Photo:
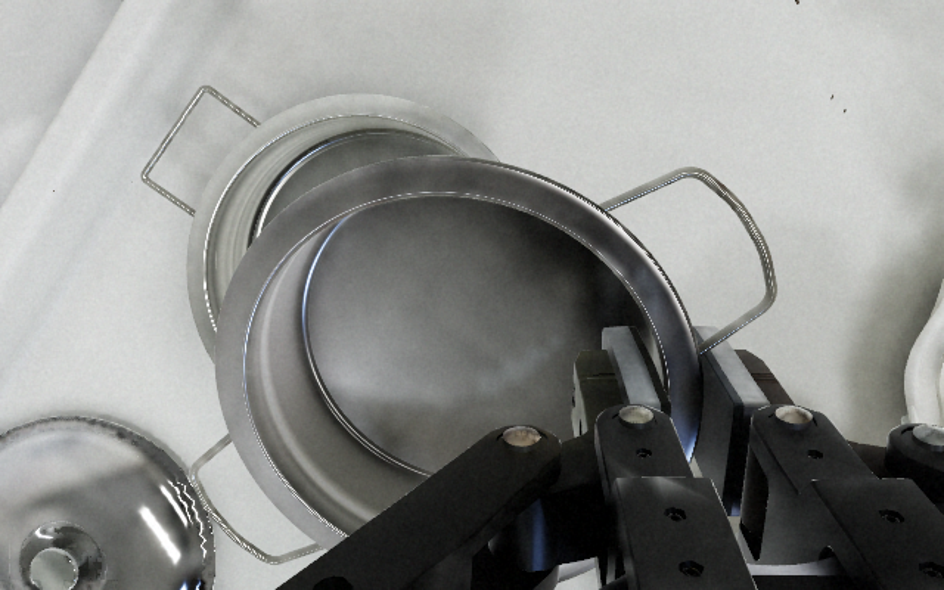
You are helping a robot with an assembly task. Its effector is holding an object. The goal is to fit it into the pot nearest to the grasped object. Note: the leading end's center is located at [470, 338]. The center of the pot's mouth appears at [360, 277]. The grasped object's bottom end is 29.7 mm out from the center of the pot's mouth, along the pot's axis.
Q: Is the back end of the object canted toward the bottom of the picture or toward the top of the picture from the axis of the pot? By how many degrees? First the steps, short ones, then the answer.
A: Leading end at [470, 338]
30 mm back along its center line: [449, 401]
If it were straight, that would be at [460, 365]
The difference has a component of 38.3 px toward the bottom of the picture
At about 4.95 px/mm, that's 38.3 / 4.95 = 7.7 mm
Its back end leans asin(7.7 / 30) = 15° that way, so its leading end points toward the top of the picture
So: 15 degrees down

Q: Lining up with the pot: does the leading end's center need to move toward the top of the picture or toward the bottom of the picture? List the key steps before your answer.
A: Leading end at [470, 338], pot at [360, 277]
Gap along the axis ≈ 29.7 mm
Pushed straight in, it lands at [477, 319]
Its miss has a component of 41.2 px toward the bottom of the picture
Scale that way ≈ 3.64 px/mm
Offset = 41.2 / 3.64 = 11.3 mm
So: Up

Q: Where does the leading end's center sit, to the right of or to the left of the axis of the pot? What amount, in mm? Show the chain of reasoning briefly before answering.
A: Leading end at [470, 338], pot at [360, 277]
Gap along the axis ≈ 29.7 mm
Pushed straight in, it lands at [477, 319]
Its miss has a component of 116.1 px right
Scale that way ≈ 3.64 px/mm
Offset = 116.1 / 3.64 = 31.9 mm
So: 31.9 mm right
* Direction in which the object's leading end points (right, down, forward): [0.14, -0.37, 0.92]
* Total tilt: 16 degrees
